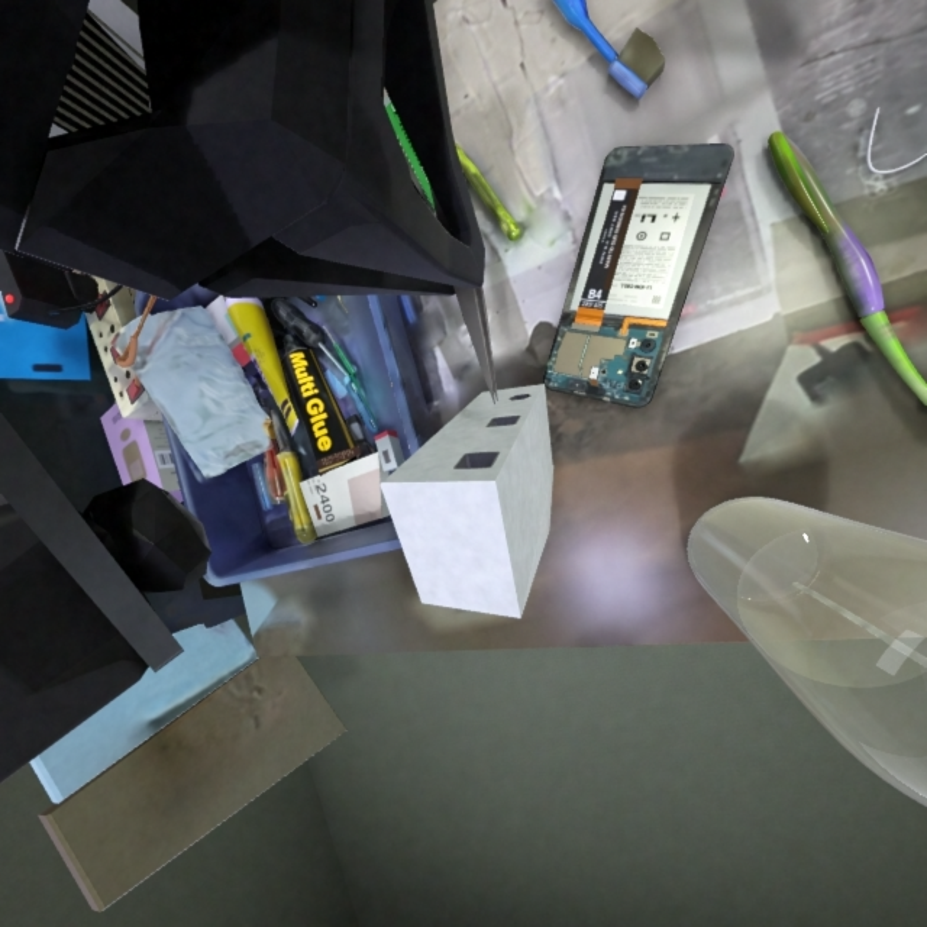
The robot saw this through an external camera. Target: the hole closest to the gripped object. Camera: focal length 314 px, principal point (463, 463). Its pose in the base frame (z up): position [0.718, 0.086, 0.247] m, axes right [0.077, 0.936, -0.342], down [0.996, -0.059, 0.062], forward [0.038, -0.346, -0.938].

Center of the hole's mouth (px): (503, 421)
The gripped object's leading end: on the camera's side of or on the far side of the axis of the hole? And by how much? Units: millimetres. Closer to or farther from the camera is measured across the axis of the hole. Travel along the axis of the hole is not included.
Hard to tell from this view: probably between 3.0 mm to the camera's side and 7.0 mm to the far side. A closer look or another angle would help.
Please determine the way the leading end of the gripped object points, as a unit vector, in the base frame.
[0.84, 0.02, -0.55]
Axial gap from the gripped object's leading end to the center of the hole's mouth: 9.8 mm
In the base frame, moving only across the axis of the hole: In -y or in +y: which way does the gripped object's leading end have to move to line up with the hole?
+y
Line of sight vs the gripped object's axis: 66 deg
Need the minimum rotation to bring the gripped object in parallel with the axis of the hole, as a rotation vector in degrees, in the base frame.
[0, -11, -1]
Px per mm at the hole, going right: 2.1
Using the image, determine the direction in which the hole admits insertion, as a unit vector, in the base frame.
[0.92, 0.00, -0.38]
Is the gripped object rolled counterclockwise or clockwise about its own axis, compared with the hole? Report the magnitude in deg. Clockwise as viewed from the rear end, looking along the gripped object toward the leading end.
Unclear from this view: probably between 38 deg clockwise and 2 deg counterclockwise. A closer look or another angle would help.
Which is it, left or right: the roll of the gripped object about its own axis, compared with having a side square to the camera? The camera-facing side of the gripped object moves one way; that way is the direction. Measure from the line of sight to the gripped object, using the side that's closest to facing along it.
Left
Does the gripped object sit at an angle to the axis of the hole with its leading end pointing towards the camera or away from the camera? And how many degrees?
Away, 10 deg
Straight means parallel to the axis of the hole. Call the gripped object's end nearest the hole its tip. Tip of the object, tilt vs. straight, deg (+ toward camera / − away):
-10°
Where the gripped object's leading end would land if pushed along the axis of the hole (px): (499, 422)
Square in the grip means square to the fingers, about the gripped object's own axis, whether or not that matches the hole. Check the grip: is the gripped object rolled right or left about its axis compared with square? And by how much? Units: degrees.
Unclear from this view: somewhere between 27 deg left and 13 deg right. A closer look or another angle would help.
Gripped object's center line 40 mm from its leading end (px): (474, 312)
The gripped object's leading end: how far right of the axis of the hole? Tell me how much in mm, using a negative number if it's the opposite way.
-2.1
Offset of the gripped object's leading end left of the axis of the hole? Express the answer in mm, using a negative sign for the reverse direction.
2.1
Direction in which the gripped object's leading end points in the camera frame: [0.27, 0.80, 0.54]
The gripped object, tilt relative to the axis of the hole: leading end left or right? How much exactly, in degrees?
Right, 4 deg
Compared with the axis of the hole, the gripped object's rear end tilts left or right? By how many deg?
Left, 4 deg
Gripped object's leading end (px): (496, 402)
